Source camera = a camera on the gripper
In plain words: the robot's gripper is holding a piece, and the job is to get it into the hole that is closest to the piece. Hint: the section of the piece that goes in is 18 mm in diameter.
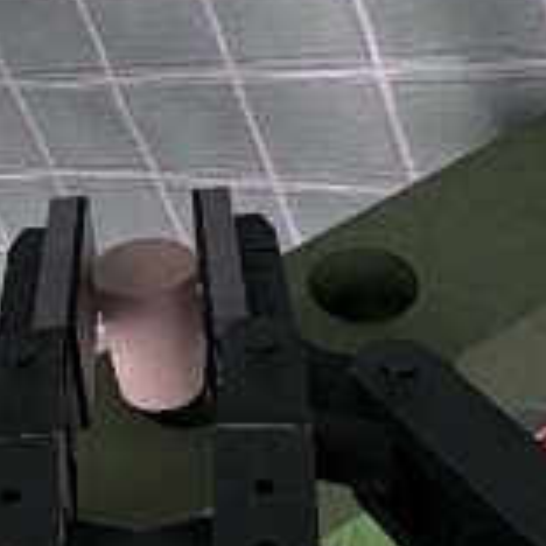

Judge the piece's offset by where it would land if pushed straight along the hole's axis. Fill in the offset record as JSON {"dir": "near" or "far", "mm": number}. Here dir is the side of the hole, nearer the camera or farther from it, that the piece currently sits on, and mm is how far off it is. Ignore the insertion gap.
{"dir": "near", "mm": 3.0}
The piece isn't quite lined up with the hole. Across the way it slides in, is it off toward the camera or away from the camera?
toward
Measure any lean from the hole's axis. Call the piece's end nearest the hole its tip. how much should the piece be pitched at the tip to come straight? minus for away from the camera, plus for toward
-10°
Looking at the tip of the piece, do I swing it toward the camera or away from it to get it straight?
Away
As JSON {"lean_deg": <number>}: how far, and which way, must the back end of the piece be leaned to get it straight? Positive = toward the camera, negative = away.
{"lean_deg": 10}
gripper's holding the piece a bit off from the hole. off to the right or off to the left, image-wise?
to the left
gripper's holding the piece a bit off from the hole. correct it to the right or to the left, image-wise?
to the right
